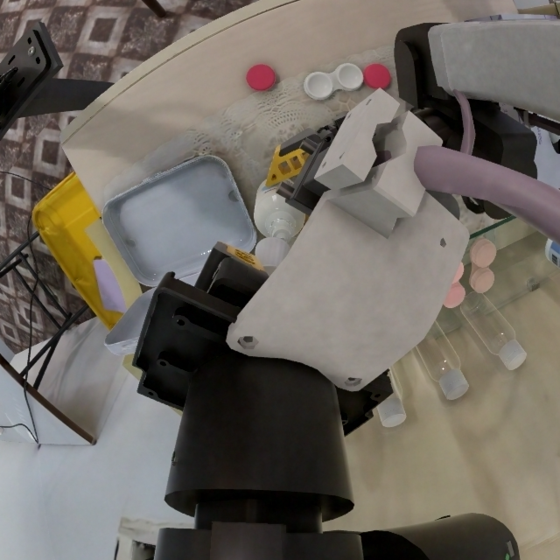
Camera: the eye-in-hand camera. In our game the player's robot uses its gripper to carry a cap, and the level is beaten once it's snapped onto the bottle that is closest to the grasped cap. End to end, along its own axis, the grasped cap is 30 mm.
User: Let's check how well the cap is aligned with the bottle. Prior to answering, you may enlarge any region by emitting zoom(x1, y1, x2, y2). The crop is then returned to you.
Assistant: zoom(230, 200, 330, 300)
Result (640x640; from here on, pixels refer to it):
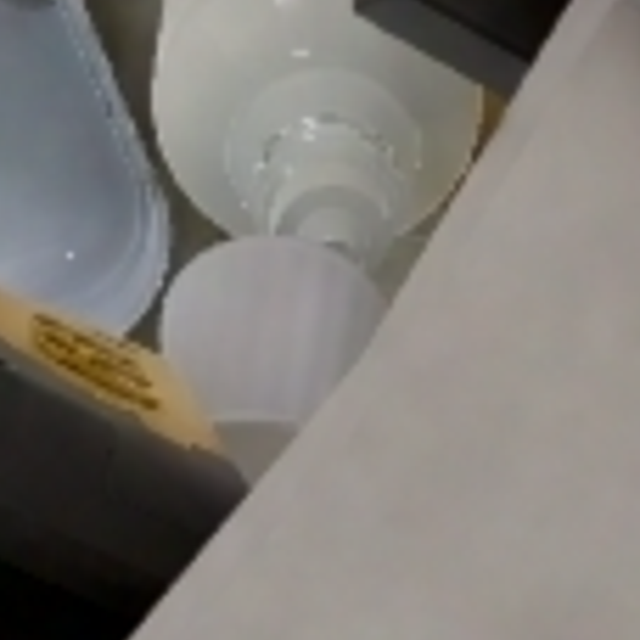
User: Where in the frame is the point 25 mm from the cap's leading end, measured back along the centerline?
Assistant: [256, 470]
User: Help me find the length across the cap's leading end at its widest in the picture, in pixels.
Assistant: 229 px
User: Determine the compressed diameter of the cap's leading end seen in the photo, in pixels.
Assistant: 190 px
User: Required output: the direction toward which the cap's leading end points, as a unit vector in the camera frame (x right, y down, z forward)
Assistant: [0.06, -0.62, 0.78]
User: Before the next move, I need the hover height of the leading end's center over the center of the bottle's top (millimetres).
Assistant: 5.3 mm
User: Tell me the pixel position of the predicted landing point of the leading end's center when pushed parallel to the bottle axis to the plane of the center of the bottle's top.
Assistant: [275, 309]
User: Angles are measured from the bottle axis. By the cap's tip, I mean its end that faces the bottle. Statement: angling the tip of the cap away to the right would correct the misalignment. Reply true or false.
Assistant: false
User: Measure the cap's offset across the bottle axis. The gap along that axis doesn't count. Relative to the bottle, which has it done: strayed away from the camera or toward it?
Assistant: away
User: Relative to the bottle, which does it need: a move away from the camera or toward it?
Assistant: toward
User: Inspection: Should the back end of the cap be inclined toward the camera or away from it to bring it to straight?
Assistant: The back end should be inclined 6.4° toward the camera.
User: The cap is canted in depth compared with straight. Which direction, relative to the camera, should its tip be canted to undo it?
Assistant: Away from the camera
